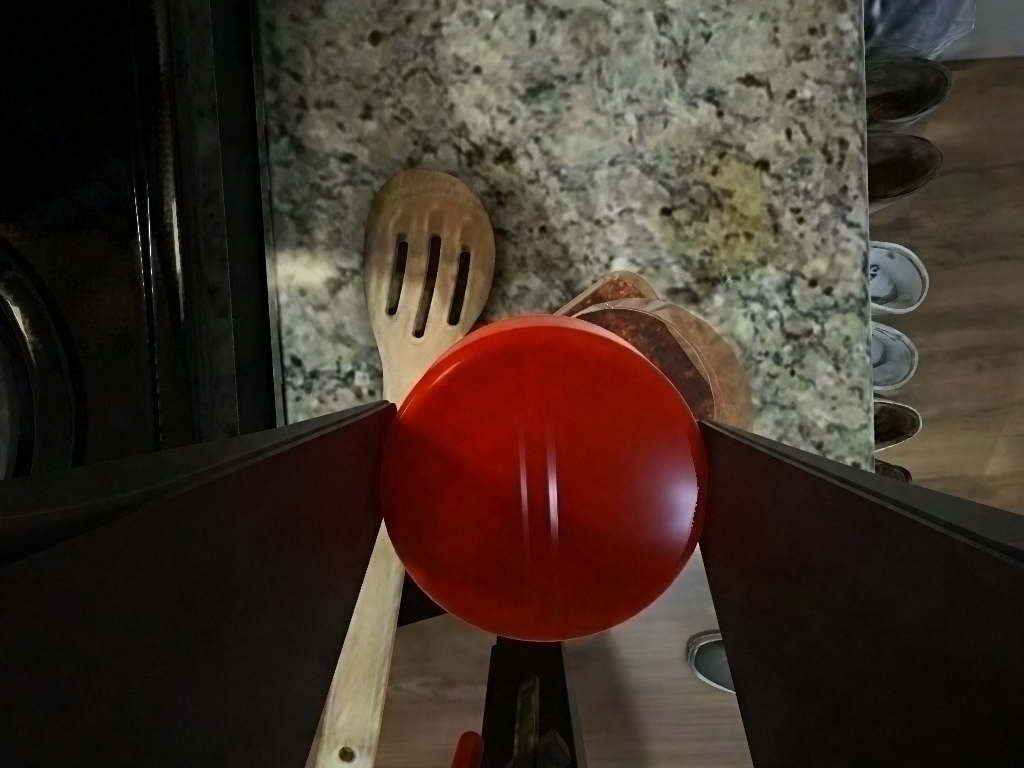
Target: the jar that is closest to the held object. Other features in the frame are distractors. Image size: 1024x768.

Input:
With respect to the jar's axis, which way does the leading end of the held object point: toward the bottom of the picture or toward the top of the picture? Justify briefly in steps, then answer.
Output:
Leading end at (540, 454)
20 mm back along its center line: (543, 491)
If it were straight, that would be at (543, 474)
The difference has a component of 17.4 px toward the bottom of the picture
At about 5.89 px/mm, that's 17.4 / 5.89 = 3.0 mm
Its back end leans asin(3.0 / 20) = 9° that way, so its leading end points toward the top of the picture
So: up
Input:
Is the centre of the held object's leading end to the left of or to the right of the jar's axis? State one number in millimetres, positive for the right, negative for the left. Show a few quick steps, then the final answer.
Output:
Leading end at (540, 454), jar at (633, 419)
Gap along the axis ≈ 4.8 mm
Pushed straight on, it lands at (539, 451)
Its miss has a component of 93.3 px to the left
Scale that way ≈ 4.73 px/mm
Offset = 93.3 / 4.73 = 19.7 mm
So: -19.7
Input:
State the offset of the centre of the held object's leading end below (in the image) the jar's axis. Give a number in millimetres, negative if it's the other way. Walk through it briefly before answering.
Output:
Leading end at (540, 454), jar at (633, 419)
Gap along the axis ≈ 4.8 mm
Pushed straight on, it lands at (539, 451)
Its miss has a component of 32.2 px toward the bottom of the picture
Scale that way ≈ 4.69 px/mm
Offset = 32.2 / 4.69 = 6.9 mm
So: 6.9
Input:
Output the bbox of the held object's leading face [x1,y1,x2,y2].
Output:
[401, 314, 680, 582]
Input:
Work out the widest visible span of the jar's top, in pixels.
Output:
244
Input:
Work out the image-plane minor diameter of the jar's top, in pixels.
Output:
237
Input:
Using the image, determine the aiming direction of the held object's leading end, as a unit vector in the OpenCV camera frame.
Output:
[0.02, -0.18, 0.98]
